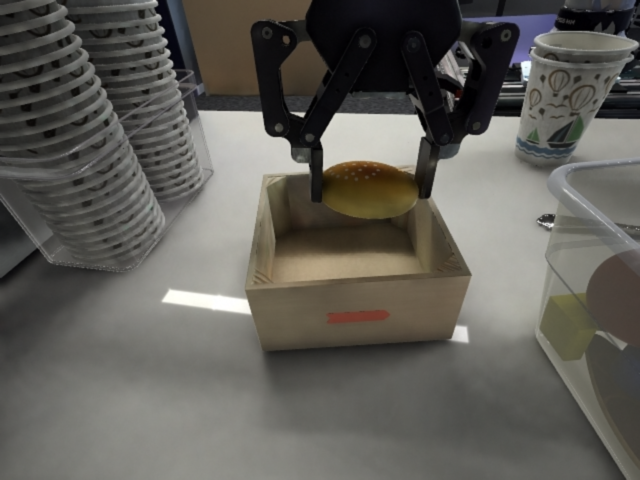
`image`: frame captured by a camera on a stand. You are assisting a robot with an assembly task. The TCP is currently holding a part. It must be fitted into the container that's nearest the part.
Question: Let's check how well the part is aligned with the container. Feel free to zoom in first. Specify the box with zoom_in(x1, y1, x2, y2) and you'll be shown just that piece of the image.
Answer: zoom_in(170, 60, 560, 450)
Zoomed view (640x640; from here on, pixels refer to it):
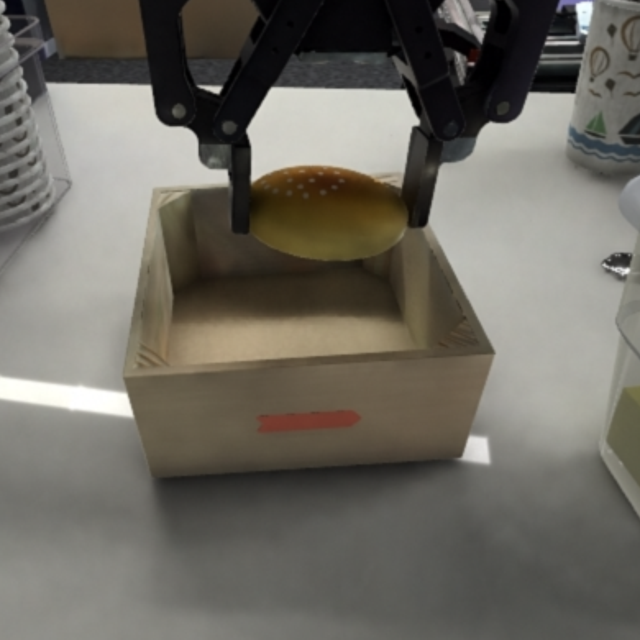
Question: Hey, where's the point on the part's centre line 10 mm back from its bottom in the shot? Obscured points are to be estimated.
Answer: (325, 199)
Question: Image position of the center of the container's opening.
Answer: (289, 254)
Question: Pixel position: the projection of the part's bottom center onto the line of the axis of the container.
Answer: (289, 227)
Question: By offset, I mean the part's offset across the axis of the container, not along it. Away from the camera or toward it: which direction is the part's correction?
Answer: Toward the camera.
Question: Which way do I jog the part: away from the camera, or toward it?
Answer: toward
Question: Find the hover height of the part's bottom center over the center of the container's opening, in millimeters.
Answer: 14.0
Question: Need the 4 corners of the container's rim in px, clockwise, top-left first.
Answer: (159, 191), (396, 175), (479, 346), (133, 369)
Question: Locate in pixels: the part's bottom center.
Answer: (322, 220)
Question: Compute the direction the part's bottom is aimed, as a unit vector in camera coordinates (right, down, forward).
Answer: [-0.03, 0.82, 0.58]
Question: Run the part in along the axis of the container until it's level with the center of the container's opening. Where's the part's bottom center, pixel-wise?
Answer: (321, 247)
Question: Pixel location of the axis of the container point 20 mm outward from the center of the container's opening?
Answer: (289, 215)
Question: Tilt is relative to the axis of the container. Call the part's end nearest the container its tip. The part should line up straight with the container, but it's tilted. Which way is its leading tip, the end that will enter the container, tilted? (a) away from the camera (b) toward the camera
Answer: b
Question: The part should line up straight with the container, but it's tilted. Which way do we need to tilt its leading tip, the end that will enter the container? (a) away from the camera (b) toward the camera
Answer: a
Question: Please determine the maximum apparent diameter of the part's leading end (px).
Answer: 160
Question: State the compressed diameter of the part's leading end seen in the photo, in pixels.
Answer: 74
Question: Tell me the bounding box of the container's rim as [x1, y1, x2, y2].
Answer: [133, 175, 479, 369]
